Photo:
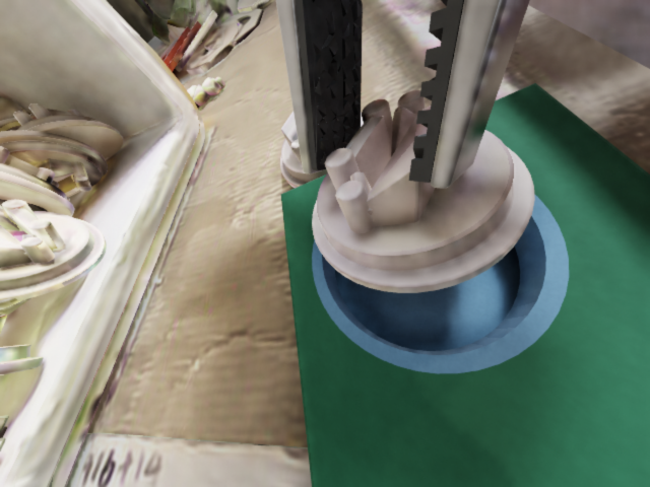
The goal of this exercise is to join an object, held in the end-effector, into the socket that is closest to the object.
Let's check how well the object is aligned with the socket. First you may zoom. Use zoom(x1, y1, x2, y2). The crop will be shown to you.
zoom(230, 87, 630, 487)
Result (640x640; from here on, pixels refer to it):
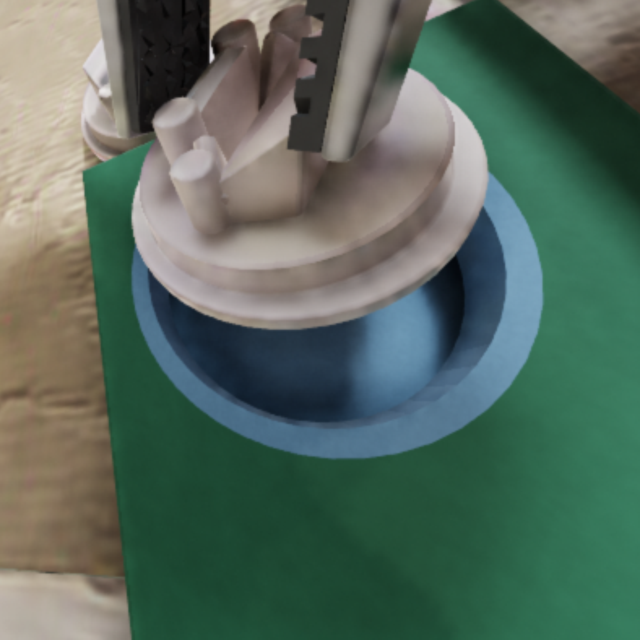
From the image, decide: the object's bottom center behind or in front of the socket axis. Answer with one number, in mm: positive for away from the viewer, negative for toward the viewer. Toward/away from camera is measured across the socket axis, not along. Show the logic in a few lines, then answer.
Bottom at (274, 185), socket at (293, 251)
Gap along the axis ≈ 9.7 mm
Pushed straight in, it lands at (276, 206)
Its miss has a component of 45.9 px away from the viewer
Scale that way ≈ 3.75 px/mm
Offset = 45.9 / 3.75 = 12.2 mm
So: 12.2
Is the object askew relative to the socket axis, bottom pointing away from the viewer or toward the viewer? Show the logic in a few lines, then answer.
Bottom at (274, 185)
20 mm back along its center line: (260, 110)
If it were straight, that would be at (269, 122)
The difference has a component of 14.7 px away from the viewer
At about 4.43 px/mm, that's 14.7 / 4.43 = 3.3 mm
Its tail end leans asin(3.3 / 20) = 9° that way, so its bottom points toward the viewer
So: toward
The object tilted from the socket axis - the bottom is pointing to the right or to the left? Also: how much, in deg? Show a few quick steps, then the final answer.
Bottom at (274, 185)
20 mm back along its center line: (260, 110)
If it were straight, that would be at (269, 122)
The difference has a component of 8.6 px to the left
At about 6.09 px/mm, that's 8.6 / 6.09 = 1.4 mm
Its tail end leans asin(1.4 / 20) = 4° that way, so its bottom points to the right
So: right, 4°
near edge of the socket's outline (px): (303, 427)
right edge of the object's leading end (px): (471, 154)
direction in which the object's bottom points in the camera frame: [0.40, 0.52, 0.75]
